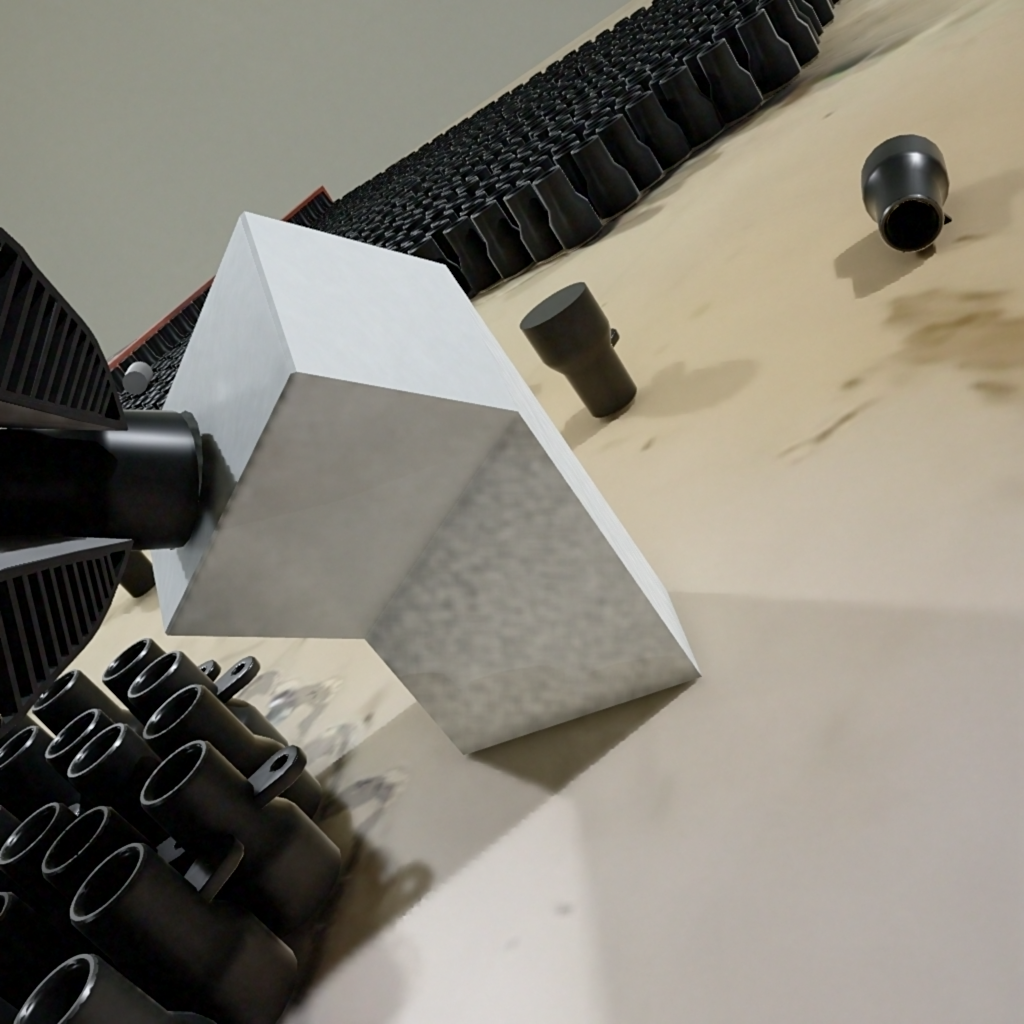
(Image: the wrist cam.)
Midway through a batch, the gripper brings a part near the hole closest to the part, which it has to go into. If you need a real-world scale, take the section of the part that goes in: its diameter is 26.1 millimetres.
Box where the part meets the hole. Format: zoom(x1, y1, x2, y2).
zoom(0, 300, 360, 660)
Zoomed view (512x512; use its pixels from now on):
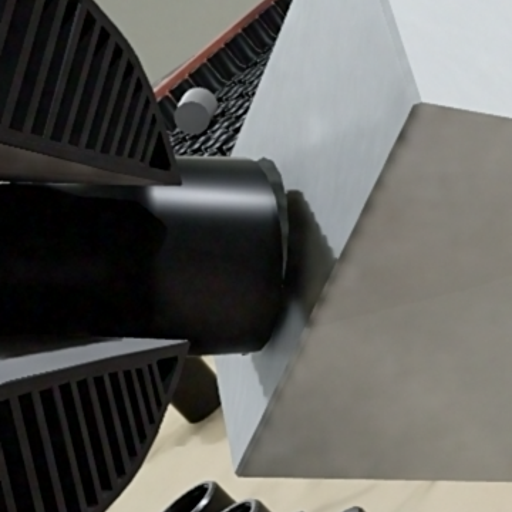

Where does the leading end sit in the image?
(248, 255)

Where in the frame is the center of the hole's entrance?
(253, 256)

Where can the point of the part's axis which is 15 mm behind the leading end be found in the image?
(131, 258)

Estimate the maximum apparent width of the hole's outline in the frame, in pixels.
198

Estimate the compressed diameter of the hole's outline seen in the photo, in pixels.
63

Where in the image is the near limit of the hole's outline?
(286, 259)

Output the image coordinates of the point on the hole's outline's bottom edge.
(242, 355)

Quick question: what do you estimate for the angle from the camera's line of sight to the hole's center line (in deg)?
72

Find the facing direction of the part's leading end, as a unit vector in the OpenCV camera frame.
[0.80, -0.04, 0.60]

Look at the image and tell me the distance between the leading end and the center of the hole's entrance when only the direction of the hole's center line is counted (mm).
2.5

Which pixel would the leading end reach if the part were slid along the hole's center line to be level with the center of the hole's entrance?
(266, 257)

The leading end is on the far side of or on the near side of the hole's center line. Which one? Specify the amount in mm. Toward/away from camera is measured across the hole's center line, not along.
5.6 mm to the near side

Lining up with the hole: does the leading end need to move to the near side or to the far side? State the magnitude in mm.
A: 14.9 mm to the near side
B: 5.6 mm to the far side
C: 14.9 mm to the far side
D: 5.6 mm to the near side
B

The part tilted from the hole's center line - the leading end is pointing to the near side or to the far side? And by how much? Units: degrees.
1° to the far side

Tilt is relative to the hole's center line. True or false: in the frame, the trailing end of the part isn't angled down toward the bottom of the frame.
False

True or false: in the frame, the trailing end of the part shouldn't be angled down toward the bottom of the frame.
True
